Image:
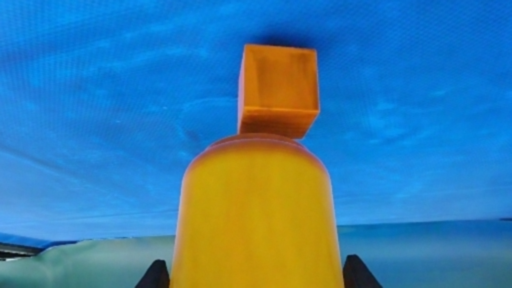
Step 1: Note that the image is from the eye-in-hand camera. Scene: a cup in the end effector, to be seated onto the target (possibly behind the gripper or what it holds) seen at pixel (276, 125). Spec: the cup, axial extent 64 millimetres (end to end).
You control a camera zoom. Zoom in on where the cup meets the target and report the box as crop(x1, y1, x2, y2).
crop(130, 8, 410, 288)
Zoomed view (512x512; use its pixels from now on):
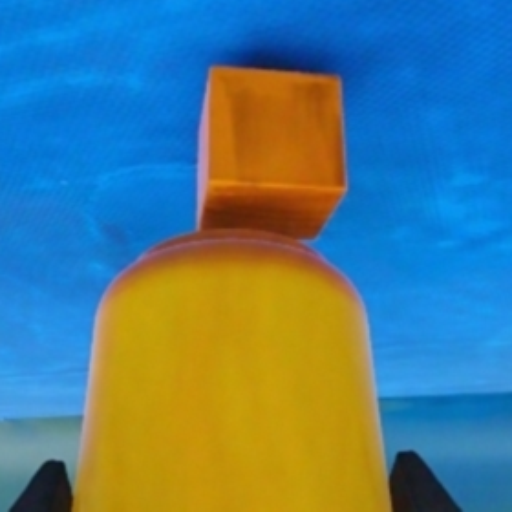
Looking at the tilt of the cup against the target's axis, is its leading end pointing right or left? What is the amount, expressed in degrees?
0°
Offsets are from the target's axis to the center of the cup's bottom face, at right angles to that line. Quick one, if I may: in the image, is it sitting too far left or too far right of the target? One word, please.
left
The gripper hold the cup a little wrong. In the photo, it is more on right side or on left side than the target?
Left side
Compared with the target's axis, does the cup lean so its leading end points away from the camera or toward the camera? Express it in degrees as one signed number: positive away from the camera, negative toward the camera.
9
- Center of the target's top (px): [267, 215]
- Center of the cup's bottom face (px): [231, 280]
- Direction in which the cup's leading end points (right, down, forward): [0.00, -0.86, 0.51]
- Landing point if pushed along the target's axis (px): [231, 220]
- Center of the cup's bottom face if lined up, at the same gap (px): [268, 275]
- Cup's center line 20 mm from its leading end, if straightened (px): [231, 385]
